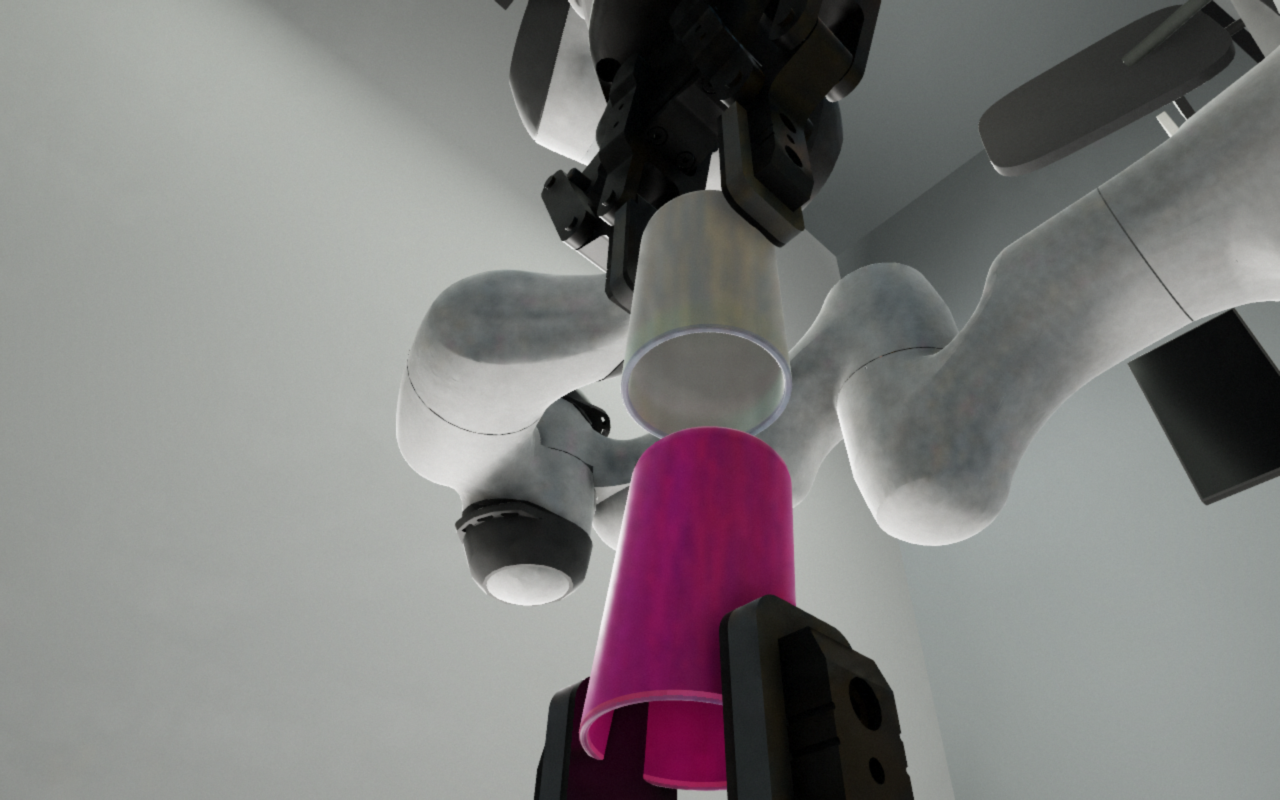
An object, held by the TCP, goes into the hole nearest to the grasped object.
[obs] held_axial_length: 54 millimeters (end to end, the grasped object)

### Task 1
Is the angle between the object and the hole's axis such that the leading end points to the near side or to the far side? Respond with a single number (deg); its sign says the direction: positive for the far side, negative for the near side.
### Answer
+1.5
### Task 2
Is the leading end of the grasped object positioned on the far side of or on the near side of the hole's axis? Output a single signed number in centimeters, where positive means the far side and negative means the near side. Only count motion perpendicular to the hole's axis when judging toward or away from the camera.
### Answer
-0.15
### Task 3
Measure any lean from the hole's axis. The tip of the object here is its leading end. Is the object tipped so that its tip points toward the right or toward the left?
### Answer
Its tip points toward the right.
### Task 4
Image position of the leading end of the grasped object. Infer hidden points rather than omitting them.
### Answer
(711, 470)
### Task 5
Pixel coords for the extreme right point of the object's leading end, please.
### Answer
(784, 470)
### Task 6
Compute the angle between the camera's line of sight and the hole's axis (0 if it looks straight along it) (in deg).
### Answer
45.4°
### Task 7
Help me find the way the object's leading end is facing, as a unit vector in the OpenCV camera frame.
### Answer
[0.08, -0.70, 0.71]
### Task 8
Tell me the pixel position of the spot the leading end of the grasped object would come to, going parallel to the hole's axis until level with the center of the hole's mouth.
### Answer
(708, 386)
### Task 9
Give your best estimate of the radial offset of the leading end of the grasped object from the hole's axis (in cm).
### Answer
0.16 cm
